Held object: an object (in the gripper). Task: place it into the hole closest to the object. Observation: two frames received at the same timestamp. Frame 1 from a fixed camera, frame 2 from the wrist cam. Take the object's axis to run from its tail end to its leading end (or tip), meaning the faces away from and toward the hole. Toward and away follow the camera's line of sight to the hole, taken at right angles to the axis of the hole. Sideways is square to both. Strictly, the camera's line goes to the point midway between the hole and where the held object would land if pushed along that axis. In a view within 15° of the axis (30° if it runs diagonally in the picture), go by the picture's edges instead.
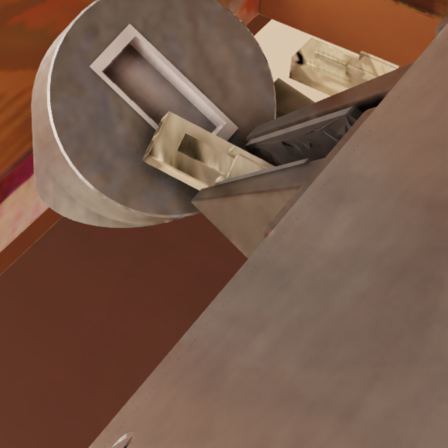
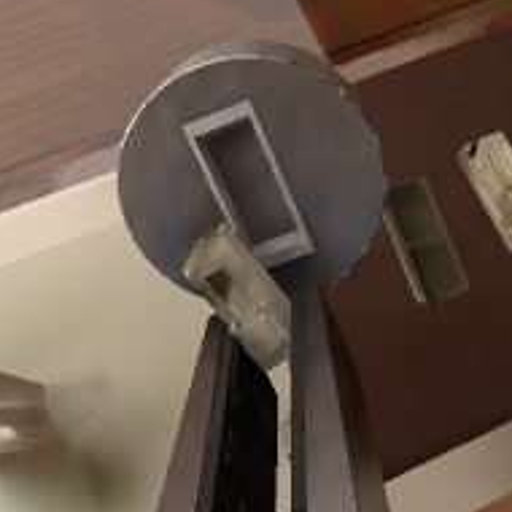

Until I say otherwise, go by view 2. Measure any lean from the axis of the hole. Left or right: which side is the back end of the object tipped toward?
Left

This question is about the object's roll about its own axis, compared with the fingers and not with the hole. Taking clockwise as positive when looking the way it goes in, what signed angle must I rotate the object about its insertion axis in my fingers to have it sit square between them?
16.1°

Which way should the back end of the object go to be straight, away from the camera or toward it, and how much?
Away from the camera, 4.3 degrees.

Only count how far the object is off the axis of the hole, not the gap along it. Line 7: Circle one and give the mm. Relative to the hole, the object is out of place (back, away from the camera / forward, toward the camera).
Back, away from the camera, 18.5 mm

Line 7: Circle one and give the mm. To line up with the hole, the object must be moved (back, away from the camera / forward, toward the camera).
Forward, toward the camera, 18.5 mm

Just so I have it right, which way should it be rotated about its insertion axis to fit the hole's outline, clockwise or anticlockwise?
Clockwise
